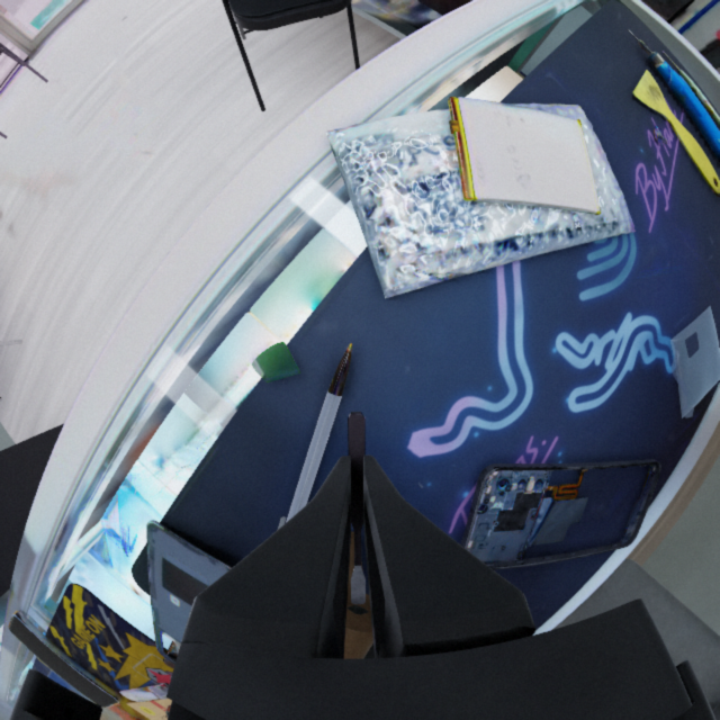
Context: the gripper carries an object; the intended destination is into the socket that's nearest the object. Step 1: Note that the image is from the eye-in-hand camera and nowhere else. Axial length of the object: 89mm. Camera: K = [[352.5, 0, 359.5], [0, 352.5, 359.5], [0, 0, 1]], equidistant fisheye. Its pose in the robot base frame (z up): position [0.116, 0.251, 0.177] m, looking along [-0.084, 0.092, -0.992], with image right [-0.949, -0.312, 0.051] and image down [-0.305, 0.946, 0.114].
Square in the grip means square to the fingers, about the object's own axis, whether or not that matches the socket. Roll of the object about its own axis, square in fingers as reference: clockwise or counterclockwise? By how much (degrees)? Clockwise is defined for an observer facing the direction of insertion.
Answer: Unclear from this view: somewhere between 5° clockwise and 24° counterclockwise. A closer look or another angle would help.
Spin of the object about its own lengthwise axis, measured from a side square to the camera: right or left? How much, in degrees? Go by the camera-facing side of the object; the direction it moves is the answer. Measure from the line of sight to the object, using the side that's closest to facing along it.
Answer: Can't tell exactly from this view: probably between 22° left and 6° right. I'd look again from closer, or from another side.
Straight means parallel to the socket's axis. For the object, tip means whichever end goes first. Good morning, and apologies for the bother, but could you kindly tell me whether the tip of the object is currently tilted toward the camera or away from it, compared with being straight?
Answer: Away
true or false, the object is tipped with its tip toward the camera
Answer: false
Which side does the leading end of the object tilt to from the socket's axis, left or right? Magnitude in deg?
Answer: 16° right
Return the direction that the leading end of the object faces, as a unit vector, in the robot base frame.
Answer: [-0.32, 0.95, -0.06]
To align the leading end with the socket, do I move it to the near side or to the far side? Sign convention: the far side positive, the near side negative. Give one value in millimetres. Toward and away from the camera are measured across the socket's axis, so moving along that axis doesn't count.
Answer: -1.9
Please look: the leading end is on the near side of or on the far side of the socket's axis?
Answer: Far side
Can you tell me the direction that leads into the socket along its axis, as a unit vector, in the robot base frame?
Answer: [0.00, 1.00, 0.00]
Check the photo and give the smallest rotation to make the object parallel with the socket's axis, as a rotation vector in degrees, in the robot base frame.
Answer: [4, 0, -19]
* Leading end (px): (358, 604)
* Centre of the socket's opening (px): (357, 610)
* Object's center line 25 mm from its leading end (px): (358, 564)
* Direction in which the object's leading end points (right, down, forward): [0.00, 0.98, 0.17]
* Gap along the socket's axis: 1.8 mm
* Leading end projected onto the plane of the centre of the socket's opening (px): (357, 606)
